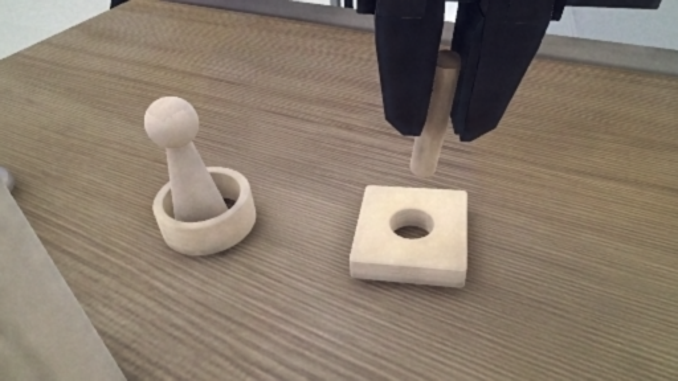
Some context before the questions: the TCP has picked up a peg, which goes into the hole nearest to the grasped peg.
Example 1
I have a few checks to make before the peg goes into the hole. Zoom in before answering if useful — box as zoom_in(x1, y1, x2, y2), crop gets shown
zoom_in(280, 50, 560, 330)
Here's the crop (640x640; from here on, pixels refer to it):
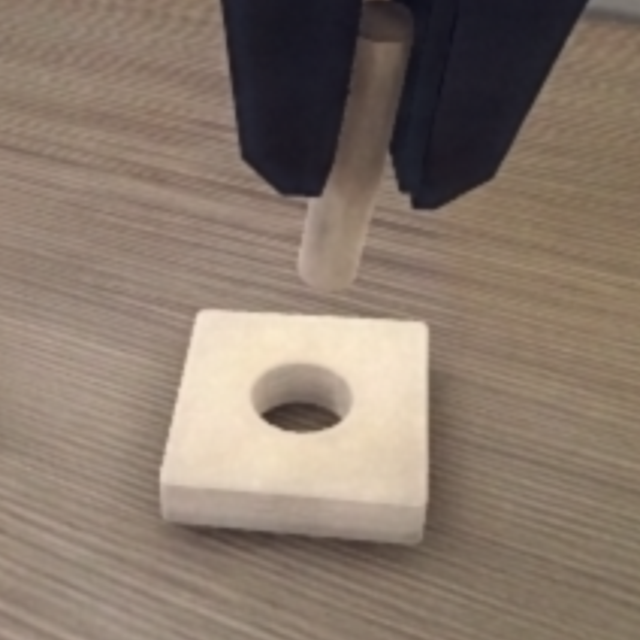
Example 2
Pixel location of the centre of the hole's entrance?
(301, 394)
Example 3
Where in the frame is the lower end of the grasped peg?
(326, 271)
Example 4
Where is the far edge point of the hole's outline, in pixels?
(303, 361)
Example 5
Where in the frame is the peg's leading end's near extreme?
(324, 293)
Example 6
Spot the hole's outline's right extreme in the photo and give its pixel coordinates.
(353, 397)
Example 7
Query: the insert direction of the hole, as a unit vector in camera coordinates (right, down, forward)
[0.07, 0.77, 0.64]
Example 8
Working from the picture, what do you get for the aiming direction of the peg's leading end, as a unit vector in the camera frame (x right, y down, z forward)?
[-0.02, 0.62, 0.78]
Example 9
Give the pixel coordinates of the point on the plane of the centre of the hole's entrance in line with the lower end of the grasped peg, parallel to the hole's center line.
(318, 422)
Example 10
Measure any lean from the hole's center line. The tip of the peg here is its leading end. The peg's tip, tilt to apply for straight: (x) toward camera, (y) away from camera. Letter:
x
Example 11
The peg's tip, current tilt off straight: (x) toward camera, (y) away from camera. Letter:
y
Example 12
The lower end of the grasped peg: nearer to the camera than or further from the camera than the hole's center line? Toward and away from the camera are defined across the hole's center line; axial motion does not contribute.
nearer
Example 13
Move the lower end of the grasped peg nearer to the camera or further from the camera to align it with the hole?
further
